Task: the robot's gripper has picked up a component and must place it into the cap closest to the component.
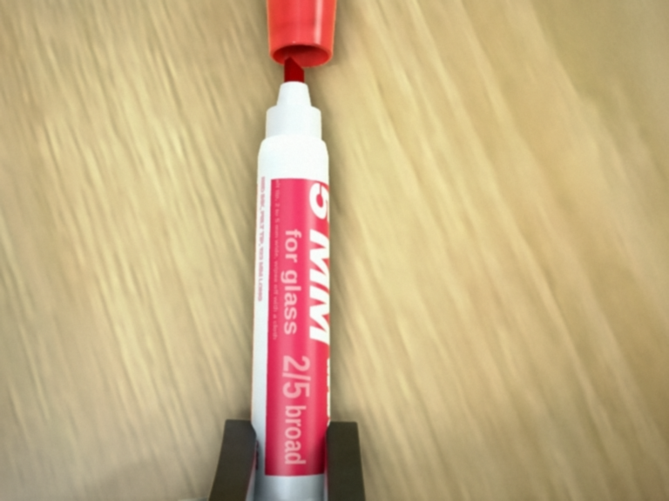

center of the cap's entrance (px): [300, 56]
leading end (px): [291, 59]
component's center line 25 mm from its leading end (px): [290, 161]
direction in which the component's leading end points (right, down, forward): [0.00, -0.99, 0.15]
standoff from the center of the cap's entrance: 1 mm
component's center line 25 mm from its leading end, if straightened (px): [290, 161]
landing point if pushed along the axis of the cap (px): [291, 55]
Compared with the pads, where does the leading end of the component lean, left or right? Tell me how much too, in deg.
1 deg left
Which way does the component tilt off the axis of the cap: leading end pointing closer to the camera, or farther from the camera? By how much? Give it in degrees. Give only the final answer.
0 deg
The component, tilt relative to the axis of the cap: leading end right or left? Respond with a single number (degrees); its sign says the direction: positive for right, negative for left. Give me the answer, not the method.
0
